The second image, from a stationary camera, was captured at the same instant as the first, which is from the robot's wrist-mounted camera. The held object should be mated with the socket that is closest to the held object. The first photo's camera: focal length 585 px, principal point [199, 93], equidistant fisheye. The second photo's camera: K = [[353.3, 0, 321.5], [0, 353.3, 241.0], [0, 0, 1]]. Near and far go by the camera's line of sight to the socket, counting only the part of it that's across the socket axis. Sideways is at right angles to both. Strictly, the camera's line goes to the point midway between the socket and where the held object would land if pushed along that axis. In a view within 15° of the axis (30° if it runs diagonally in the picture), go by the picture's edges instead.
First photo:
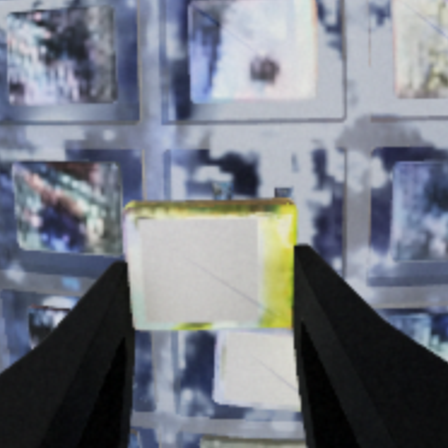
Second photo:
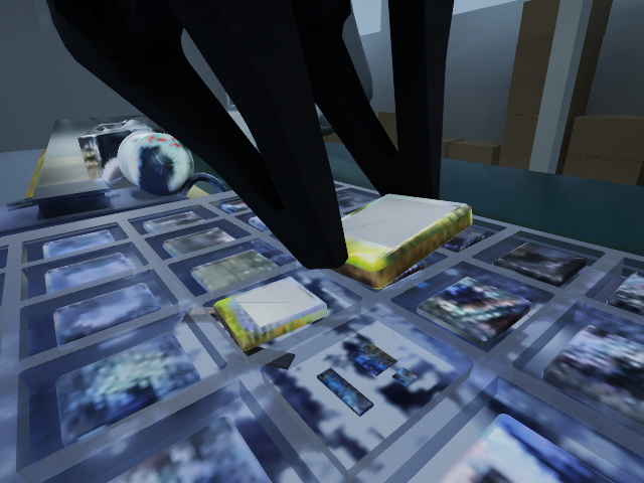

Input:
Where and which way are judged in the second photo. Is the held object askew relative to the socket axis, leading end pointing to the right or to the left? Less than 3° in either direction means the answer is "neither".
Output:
right

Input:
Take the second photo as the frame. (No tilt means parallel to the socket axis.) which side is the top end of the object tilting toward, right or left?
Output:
left

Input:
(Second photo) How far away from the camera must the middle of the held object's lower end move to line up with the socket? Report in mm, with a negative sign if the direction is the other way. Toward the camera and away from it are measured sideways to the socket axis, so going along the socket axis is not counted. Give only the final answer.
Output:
-2.8

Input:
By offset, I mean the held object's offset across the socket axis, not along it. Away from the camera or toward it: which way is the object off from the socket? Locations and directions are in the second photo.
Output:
away

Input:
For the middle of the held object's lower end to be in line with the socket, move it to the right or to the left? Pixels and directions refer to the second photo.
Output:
left

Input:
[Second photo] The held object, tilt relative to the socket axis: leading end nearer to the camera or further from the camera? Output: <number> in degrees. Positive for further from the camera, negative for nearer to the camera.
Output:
3

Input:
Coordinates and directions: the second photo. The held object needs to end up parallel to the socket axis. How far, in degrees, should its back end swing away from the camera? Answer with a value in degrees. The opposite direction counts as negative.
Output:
3
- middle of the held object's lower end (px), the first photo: [211, 261]
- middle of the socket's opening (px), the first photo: [254, 220]
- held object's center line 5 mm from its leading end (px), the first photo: [211, 272]
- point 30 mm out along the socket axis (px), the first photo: [239, 259]
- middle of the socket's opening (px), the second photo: [366, 365]
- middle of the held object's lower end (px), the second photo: [386, 242]
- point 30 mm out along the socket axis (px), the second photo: [368, 266]
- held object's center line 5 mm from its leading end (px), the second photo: [382, 223]
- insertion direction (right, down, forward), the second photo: [0.04, 0.92, 0.39]
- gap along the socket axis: 35.0 mm
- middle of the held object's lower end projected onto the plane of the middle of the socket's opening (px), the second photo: [382, 359]
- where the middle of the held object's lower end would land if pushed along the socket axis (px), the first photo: [235, 215]
